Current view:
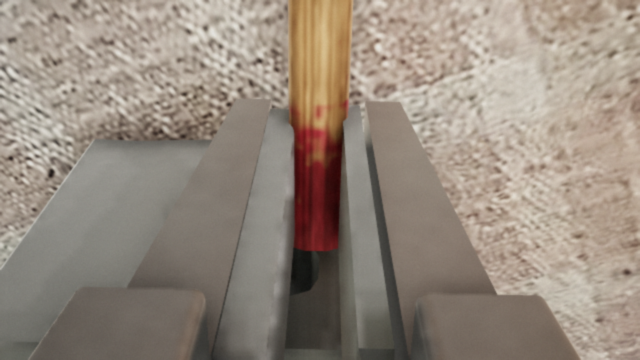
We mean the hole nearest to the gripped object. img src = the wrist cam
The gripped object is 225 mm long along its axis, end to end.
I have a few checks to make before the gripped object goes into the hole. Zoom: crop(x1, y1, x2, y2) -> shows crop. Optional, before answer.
crop(130, 30, 460, 360)
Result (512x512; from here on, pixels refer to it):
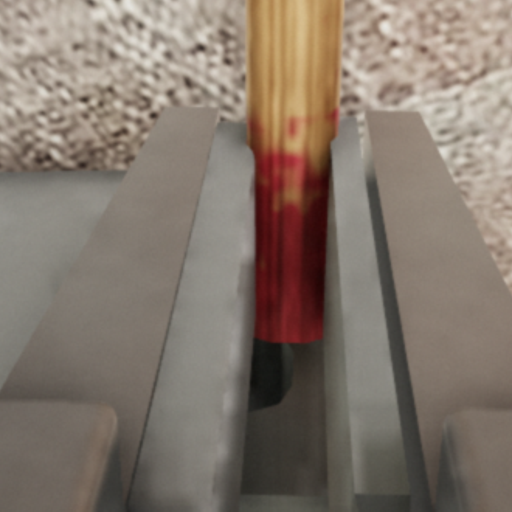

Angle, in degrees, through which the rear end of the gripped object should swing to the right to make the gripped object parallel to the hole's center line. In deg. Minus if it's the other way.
-1

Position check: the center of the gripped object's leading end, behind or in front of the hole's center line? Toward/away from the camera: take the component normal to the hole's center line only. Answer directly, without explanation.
in front

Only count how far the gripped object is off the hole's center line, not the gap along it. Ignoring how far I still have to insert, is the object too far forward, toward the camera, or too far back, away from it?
It's too far forward.

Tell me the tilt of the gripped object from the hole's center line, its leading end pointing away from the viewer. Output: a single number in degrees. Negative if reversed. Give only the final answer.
1

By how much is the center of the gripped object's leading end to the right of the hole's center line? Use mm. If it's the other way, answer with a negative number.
5.2

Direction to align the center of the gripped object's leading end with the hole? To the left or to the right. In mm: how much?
5.2 mm left

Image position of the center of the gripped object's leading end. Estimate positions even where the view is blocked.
[288, 326]

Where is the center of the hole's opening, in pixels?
[226, 367]

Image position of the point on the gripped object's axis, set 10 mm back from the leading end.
[290, 221]

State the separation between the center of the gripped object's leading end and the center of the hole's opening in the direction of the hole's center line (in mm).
5.7

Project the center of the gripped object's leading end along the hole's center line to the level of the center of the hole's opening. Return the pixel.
[288, 381]
